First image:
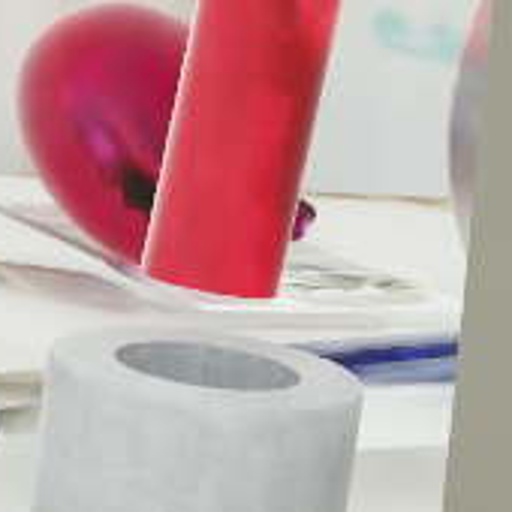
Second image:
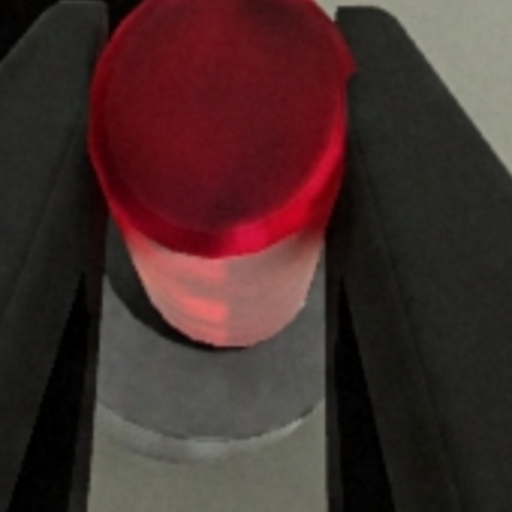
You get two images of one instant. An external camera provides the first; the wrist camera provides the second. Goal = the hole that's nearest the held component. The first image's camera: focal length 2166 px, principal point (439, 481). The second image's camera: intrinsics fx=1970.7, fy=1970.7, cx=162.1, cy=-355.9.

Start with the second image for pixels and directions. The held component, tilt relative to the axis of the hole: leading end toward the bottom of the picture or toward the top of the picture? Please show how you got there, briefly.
Leading end at (225, 262)
50 mm back along its center line: (184, 150)
If it were straight, that would be at (303, 102)
The difference has a component of 48.3 px toward the bottom of the picture
At about 18.01 px/mm, that's 48.3 / 18.01 = 2.7 mm
Its top leans asin(2.7 / 50) = 3° that way, so its leading end points toward the top of the picture
=> up
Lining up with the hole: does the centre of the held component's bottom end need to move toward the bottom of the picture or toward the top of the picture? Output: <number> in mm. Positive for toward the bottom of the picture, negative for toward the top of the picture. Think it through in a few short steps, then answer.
Leading end at (225, 262), hole at (209, 240)
Gap along the axis ≈ 6.9 mm
Pushed straight in, it lands at (218, 277)
Its miss has a component of 37.6 px toward the bottom of the picture
Scale that way ≈ 12.61 px/mm
Offset = 37.6 / 12.61 = 3.0 mm
=> -3.0
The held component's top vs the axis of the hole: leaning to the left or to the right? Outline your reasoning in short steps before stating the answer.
Leading end at (225, 262)
50 mm back along its center line: (184, 150)
If it were straight, that would be at (303, 102)
The difference has a component of 119.3 px to the left
At about 17.92 px/mm, that's 119.3 / 17.92 = 6.7 mm
Its top leans asin(6.7 / 50) = 8° that way, so its leading end points to the right
=> left
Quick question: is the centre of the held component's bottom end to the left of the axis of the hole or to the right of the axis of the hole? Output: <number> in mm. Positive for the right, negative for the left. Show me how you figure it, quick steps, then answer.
Leading end at (225, 262), hole at (209, 240)
Gap along the axis ≈ 6.9 mm
Pushed straight in, it lands at (218, 277)
Its miss has a component of 8.5 px to the right
Scale that way ≈ 12.18 px/mm
Offset = 8.5 / 12.18 = 0.7 mm
=> 0.7
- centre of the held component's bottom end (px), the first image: (207, 288)
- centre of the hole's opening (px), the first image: (208, 365)
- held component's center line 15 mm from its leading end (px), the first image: (246, 139)
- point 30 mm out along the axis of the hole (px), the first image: (248, 55)
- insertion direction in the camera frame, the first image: [-0.16, 0.95, 0.27]
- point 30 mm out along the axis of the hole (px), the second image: (244, 157)
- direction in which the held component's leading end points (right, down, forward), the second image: [0.07, 0.41, 0.91]
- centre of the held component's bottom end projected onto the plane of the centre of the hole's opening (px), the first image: (198, 357)
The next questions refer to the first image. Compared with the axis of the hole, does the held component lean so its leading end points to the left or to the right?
left
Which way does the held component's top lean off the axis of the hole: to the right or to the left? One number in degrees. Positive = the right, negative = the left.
7
